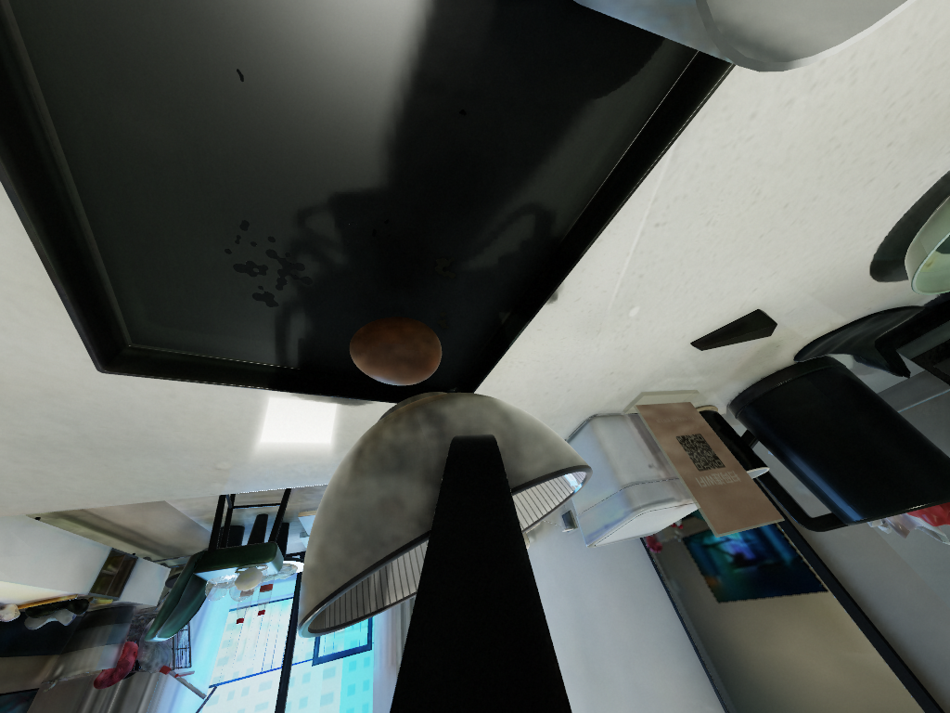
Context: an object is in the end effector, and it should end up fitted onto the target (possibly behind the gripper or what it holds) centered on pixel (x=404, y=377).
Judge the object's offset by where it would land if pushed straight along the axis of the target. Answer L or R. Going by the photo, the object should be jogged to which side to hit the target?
L
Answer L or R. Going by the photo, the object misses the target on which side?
R
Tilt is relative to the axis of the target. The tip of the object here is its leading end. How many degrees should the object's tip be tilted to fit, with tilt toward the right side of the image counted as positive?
14°
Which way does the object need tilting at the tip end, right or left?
Right
